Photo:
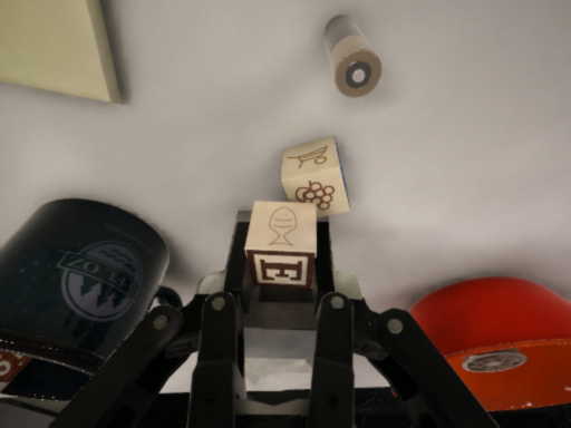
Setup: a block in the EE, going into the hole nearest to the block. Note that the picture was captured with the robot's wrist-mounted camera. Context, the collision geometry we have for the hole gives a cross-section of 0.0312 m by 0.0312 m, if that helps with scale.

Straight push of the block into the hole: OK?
Yes. It's lined up and straight, so guide it straight in.

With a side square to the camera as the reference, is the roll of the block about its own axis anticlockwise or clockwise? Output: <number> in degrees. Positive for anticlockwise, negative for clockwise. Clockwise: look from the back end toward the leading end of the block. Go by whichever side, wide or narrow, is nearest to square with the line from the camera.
-5

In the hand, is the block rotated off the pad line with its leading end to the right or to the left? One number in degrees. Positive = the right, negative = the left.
0

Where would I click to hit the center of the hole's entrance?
(285, 275)

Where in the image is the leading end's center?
(284, 262)

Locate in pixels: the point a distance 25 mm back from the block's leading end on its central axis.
(283, 230)

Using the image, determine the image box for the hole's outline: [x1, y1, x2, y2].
[253, 252, 315, 302]

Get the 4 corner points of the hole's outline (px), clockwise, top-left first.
(259, 252), (313, 253), (315, 302), (253, 301)

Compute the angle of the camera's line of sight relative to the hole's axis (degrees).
33 degrees

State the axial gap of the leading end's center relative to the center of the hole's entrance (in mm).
11.4 mm

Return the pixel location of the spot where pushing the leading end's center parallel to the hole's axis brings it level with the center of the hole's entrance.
(284, 275)
